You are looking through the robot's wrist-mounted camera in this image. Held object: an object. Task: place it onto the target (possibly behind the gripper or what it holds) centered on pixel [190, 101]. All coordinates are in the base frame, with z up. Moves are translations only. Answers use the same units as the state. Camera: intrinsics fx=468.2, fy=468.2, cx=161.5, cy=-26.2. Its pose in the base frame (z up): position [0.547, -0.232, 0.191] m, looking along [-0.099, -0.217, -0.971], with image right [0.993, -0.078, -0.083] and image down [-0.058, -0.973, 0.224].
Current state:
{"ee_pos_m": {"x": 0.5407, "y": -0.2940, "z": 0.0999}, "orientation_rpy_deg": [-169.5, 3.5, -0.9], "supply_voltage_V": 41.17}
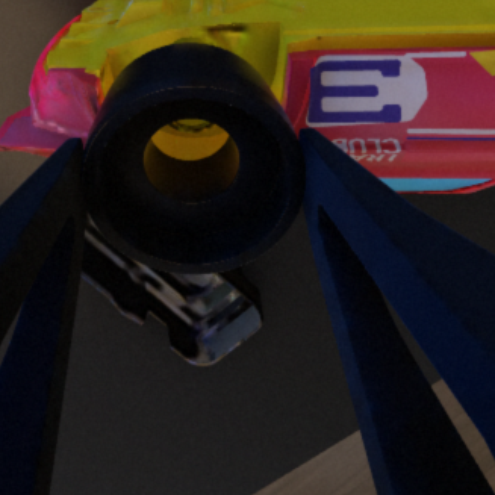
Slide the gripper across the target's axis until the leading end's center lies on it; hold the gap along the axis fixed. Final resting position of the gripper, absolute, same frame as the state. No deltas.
{"x": 0.5408, "y": -0.2938, "z": 0.0999}
